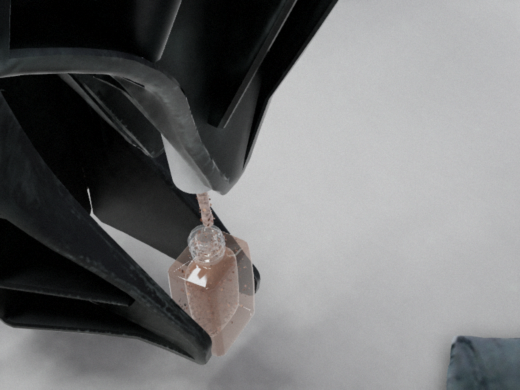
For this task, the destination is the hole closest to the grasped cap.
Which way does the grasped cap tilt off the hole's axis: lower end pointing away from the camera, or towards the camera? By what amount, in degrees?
away, 8°
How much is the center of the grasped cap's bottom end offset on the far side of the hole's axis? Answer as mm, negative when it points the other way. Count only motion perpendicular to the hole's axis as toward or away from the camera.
-5.2
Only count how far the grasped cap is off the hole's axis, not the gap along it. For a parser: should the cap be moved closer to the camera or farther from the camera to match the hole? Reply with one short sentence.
It should be moved farther from the camera.
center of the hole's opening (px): (205, 235)
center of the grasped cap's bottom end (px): (209, 223)
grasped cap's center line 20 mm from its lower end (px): (201, 183)
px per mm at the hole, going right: 3.1
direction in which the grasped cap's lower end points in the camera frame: [0.06, 0.60, 0.80]
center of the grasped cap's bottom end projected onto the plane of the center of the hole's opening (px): (212, 246)
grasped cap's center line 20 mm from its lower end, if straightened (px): (203, 176)
